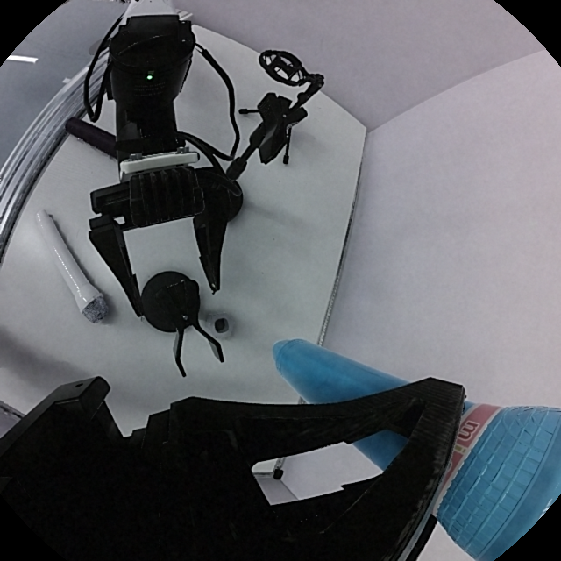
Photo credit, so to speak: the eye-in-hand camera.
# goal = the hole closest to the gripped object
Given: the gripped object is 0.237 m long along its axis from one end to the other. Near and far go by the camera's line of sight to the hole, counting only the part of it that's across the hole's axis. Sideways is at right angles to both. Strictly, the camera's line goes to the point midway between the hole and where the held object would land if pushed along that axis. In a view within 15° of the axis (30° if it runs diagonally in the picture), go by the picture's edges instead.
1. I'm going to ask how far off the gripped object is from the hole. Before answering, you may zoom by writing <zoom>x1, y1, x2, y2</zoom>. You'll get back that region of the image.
<zoom>150, 230, 360, 440</zoom>
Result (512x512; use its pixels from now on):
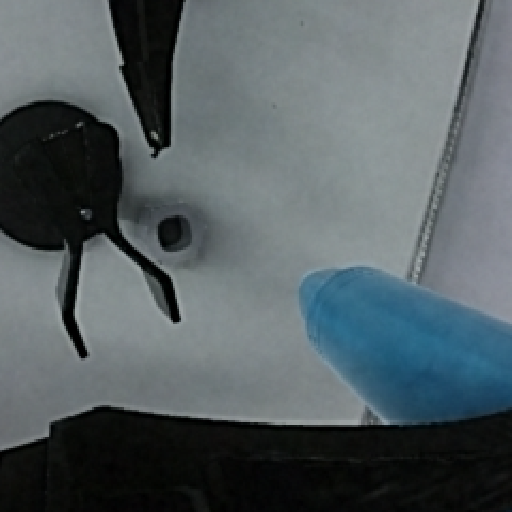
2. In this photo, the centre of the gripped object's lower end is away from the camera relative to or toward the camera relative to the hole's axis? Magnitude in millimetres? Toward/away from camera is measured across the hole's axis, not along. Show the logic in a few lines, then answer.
Leading end at [318, 291], hole at [174, 233]
Gap along the axis ≈ 239.2 mm
Pushed straight in, it lands at [161, 223]
Its miss has a component of 16.7 px toward the camera
Scale that way ≈ 1.32 px/mm
Offset = 16.7 / 1.32 = 12.7 mm
So: 12.7 mm toward
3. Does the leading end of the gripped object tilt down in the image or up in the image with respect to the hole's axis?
Up
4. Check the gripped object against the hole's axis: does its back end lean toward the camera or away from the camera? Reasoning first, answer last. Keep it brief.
If it were straight, the gripped object would be seen about 31° from end-on
It's seen about 23° from end-on
Its back end leans 31 - 23 = 8° toward the camera, so its leading end points away from the camera
So: Toward
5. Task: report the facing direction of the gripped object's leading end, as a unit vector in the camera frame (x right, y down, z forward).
[-0.32, 0.04, 0.95]
